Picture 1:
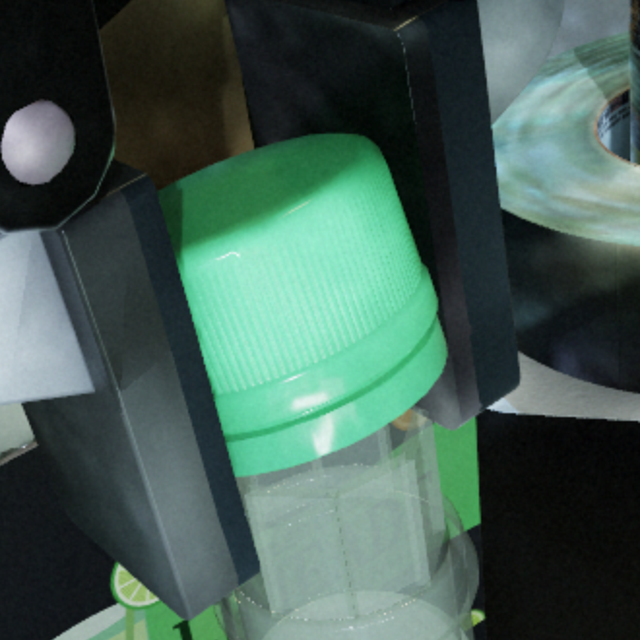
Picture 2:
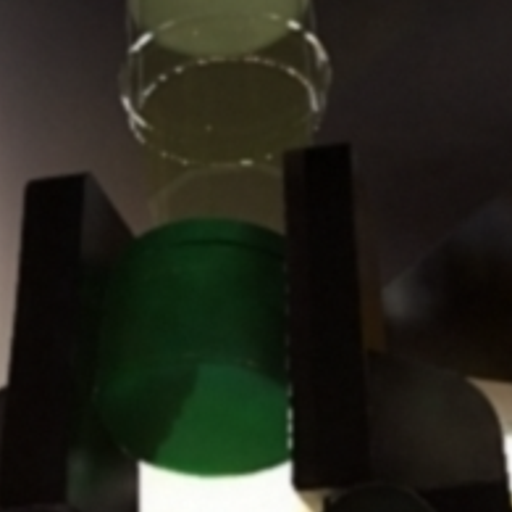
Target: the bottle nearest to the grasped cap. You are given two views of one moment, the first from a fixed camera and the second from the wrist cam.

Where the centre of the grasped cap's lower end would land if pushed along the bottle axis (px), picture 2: (213, 231)
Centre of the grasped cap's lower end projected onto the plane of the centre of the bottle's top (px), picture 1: (314, 467)
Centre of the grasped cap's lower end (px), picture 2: (216, 288)
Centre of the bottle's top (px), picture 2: (233, 209)
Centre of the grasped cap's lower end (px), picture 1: (301, 396)

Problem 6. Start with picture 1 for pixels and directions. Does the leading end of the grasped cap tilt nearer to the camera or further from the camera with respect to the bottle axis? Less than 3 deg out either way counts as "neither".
Nearer
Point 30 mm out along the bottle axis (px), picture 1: (258, 120)
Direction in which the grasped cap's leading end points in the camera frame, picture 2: [0.05, -0.75, 0.65]
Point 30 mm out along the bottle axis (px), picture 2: (251, 460)

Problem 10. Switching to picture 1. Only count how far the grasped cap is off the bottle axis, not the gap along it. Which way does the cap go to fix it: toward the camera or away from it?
Away from the camera, 5.6 mm.

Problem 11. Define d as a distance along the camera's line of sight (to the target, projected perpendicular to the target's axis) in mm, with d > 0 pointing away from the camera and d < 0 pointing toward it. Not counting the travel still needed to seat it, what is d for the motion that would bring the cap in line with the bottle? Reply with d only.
5.6

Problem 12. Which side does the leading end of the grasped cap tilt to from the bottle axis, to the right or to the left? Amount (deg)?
Right, 10 deg

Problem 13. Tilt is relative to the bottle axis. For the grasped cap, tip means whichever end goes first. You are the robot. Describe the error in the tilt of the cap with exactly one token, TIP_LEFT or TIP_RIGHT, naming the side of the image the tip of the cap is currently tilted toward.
TIP_RIGHT
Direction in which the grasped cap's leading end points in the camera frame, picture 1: [0.39, 0.83, 0.39]
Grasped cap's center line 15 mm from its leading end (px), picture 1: (237, 235)
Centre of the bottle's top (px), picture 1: (315, 429)
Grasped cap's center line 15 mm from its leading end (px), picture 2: (208, 396)

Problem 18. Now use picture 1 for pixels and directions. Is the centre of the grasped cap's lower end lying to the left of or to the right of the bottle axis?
Left

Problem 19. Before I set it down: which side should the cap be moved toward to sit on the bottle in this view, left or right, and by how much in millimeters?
Right, 0.6 millimeters
